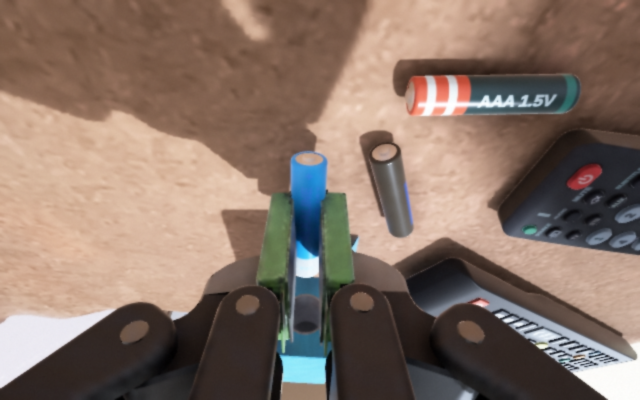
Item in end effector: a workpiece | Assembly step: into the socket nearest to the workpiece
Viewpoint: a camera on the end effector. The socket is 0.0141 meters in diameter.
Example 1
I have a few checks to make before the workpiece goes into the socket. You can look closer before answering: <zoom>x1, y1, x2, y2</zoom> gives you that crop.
<zoom>180, 150, 410, 380</zoom>
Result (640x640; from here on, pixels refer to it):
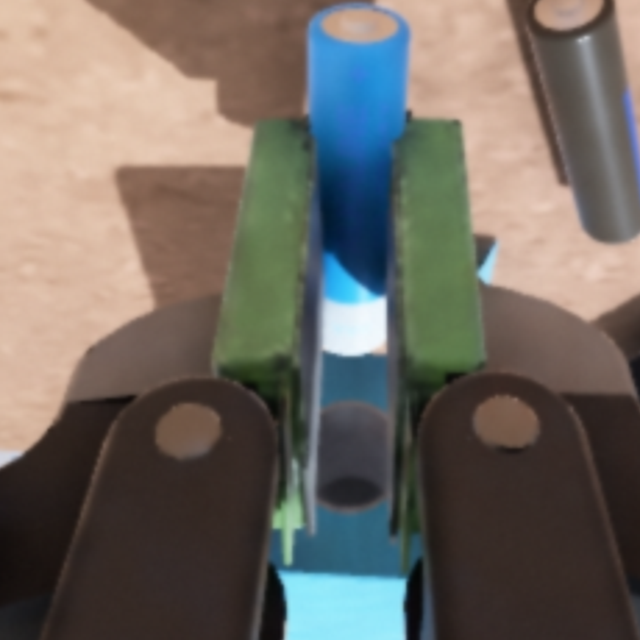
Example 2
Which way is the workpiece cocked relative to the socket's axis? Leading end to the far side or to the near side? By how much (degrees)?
Near side, 14°
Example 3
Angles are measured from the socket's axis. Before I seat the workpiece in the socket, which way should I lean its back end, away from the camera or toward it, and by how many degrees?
Toward the camera, by 14 degrees.
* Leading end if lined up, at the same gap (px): [348, 393]
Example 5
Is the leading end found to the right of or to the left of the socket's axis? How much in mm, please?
Right, 0.4 mm
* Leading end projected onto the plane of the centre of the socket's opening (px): [351, 392]
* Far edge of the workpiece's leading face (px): [349, 297]
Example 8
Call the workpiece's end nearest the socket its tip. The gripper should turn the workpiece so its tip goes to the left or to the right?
So the tip goes to the right.
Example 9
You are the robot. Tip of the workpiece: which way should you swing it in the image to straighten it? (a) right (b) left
a
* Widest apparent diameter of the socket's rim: 104 px
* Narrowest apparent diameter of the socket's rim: 101 px
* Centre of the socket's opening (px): [349, 454]
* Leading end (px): [350, 326]
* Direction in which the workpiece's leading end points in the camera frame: [-0.05, 0.82, 0.57]
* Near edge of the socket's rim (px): [349, 507]
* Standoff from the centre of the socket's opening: 18.7 mm
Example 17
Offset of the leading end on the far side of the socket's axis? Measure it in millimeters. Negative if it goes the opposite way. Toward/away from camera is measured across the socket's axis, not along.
9.1
